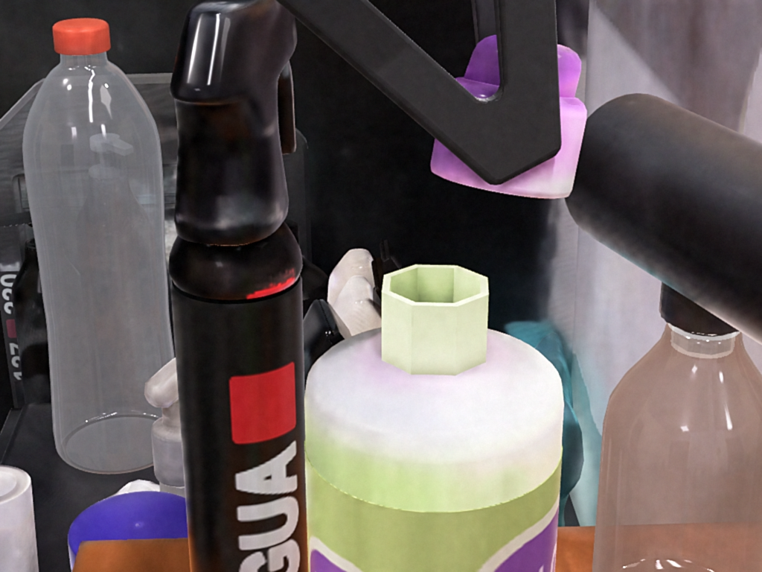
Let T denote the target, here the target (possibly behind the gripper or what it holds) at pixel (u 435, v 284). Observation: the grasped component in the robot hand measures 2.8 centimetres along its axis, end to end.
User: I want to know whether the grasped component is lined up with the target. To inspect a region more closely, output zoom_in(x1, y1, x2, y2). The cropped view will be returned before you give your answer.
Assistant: zoom_in(270, 70, 640, 440)
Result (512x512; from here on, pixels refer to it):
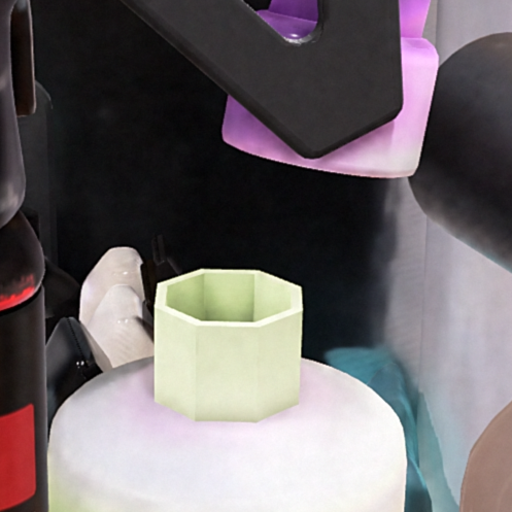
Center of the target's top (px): [228, 296]
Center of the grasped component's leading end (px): [317, 157]
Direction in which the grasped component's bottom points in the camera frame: [-0.17, 0.96, 0.21]
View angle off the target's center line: 67°
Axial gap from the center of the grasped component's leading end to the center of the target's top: 20.5 mm
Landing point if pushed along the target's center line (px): [312, 293]
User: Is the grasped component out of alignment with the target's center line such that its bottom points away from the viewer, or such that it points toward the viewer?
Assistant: Toward
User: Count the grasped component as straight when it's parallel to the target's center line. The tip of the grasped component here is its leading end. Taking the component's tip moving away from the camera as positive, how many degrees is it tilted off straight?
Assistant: -12°
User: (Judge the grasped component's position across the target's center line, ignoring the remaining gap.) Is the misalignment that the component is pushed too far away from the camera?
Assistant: Yes
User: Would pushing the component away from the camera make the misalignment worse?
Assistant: Yes
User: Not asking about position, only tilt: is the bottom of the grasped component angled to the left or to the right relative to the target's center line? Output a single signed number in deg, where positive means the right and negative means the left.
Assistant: -9
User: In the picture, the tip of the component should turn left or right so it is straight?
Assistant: right
